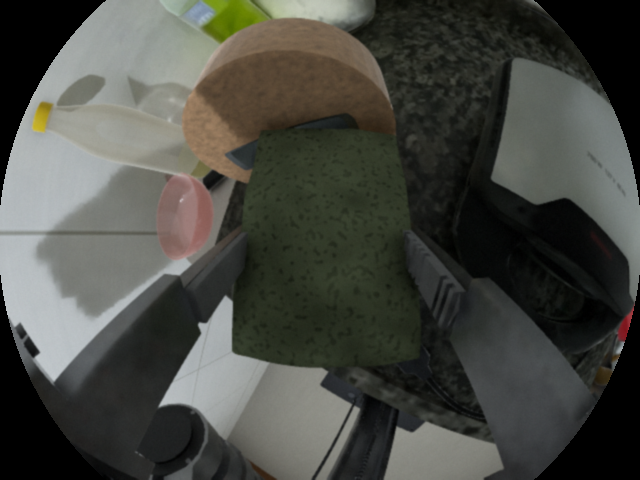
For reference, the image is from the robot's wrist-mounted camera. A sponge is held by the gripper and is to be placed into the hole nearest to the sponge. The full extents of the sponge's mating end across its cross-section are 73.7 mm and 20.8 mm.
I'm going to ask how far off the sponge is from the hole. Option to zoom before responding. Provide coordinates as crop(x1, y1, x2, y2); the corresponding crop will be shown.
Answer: crop(180, 80, 540, 440)
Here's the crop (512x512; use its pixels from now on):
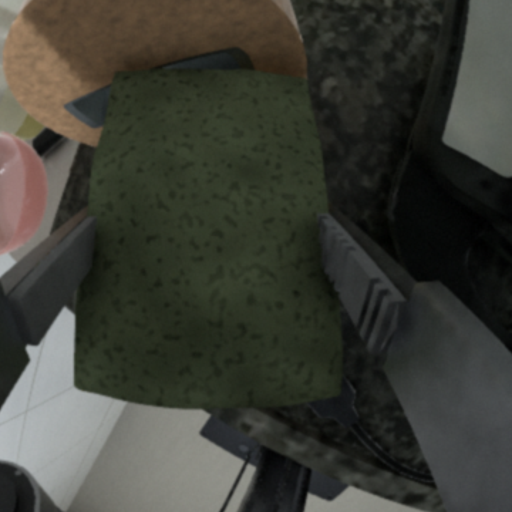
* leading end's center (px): (209, 82)
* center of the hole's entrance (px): (152, 91)
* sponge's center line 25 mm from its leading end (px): (209, 136)
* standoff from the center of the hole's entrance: 3.9 mm
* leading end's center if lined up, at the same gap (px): (151, 98)
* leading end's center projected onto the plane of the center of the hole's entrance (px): (209, 75)
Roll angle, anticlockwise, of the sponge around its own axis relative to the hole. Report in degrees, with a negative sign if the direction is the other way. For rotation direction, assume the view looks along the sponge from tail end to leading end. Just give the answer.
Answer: -21
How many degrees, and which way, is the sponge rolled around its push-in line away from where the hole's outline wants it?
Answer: 21° clockwise.
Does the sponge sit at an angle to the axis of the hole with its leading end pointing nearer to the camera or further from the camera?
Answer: further
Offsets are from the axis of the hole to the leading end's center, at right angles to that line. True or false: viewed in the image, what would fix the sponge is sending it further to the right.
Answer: False
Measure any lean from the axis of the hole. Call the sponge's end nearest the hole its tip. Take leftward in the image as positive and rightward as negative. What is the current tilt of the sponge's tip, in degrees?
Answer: -2°
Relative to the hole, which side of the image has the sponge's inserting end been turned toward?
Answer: Right
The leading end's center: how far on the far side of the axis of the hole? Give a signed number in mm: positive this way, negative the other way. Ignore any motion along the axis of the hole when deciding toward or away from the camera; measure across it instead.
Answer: -11.5
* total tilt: 4°
